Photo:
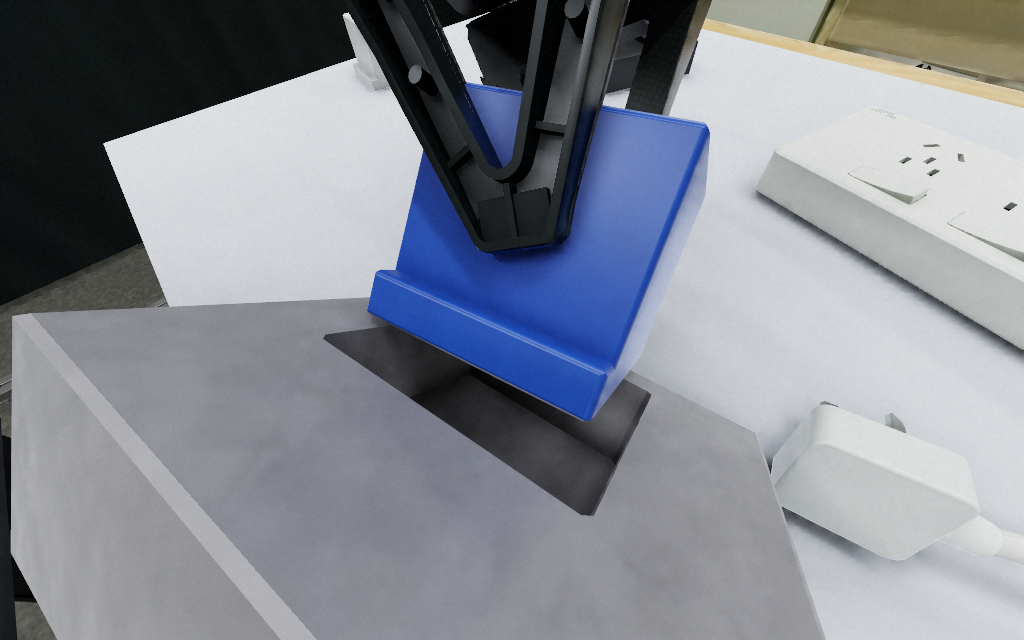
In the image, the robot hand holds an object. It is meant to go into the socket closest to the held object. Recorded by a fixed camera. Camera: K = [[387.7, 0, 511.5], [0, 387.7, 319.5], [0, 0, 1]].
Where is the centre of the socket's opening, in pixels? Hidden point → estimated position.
x=519, y=370
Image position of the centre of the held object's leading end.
x=525, y=340
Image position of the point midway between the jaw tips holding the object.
x=569, y=248
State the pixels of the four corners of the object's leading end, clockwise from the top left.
x=361, y=313, x=496, y=300, x=639, y=359, x=588, y=428
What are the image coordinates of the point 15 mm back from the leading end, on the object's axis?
x=545, y=277
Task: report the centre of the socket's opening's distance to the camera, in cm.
7.8 cm
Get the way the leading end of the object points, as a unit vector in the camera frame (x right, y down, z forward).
[-0.29, 0.93, 0.24]
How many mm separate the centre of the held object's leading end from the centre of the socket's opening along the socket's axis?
3 mm
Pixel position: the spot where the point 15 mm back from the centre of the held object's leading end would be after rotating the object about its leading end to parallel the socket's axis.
x=549, y=279
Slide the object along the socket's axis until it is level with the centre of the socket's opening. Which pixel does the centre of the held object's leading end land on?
x=521, y=350
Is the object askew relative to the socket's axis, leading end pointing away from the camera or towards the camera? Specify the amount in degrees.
1° towards
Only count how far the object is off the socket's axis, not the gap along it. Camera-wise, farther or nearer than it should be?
Farther
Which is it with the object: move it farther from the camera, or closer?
Move it closer to the camera, 12 mm.
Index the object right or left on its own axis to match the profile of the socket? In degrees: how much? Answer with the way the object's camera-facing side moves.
1° left
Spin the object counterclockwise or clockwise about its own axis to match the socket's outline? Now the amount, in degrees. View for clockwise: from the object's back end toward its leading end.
1° clockwise
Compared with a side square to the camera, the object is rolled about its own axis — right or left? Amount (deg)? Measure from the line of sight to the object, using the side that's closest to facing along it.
20° left
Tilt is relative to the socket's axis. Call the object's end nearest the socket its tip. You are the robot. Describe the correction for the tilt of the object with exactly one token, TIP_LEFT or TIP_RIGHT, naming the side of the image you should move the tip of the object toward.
TIP_LEFT
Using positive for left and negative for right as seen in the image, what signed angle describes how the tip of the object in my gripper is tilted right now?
-3°
